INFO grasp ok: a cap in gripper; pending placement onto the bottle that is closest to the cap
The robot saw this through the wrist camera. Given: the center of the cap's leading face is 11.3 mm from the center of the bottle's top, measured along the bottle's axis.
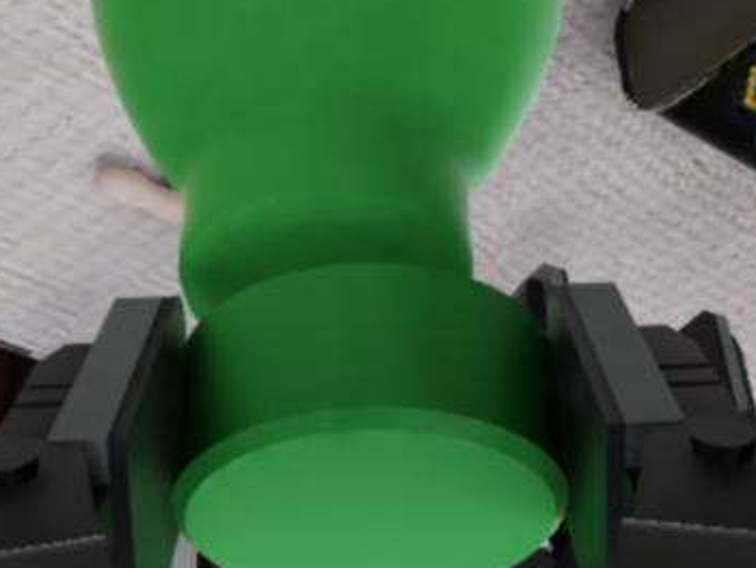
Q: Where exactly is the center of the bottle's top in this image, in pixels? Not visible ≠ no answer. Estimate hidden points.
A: (326, 292)
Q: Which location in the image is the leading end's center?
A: (367, 371)
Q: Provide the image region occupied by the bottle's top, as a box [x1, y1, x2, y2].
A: [180, 204, 470, 367]
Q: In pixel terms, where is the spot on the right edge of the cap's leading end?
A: (551, 368)
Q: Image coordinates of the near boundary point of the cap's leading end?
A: (369, 262)
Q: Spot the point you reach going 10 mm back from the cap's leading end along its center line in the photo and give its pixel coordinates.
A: (369, 455)
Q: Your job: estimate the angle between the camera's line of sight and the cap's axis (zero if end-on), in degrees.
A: 58
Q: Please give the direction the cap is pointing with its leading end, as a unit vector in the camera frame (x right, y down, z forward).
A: [-0.02, -0.74, 0.68]
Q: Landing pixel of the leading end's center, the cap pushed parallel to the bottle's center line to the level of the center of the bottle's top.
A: (366, 283)
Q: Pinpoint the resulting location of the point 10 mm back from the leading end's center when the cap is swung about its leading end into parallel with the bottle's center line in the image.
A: (368, 455)
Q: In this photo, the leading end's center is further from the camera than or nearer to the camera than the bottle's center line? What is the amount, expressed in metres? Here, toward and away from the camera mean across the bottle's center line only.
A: 0.0017 m nearer
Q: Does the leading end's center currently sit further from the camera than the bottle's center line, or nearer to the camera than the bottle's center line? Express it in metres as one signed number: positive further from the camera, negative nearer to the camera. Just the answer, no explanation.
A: -0.0017
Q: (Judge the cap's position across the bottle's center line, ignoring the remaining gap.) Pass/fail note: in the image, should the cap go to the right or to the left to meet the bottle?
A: To the left
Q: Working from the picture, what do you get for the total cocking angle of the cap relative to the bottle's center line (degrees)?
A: 1
